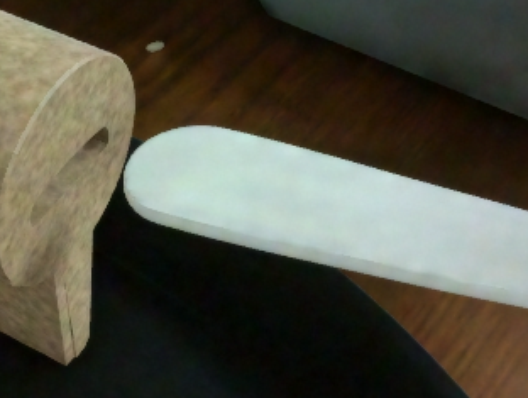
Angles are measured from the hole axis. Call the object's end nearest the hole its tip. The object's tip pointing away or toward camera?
away

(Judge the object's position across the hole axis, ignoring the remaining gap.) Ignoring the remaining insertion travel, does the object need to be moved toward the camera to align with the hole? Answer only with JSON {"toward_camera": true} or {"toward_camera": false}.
{"toward_camera": false}

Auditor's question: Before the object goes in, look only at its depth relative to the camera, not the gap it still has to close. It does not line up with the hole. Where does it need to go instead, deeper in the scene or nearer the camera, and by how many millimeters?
Deeper in the scene, 3 mm

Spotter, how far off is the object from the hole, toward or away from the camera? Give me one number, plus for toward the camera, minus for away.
+3 mm

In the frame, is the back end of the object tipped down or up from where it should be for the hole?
up

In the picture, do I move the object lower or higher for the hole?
Move it lower in the picture.
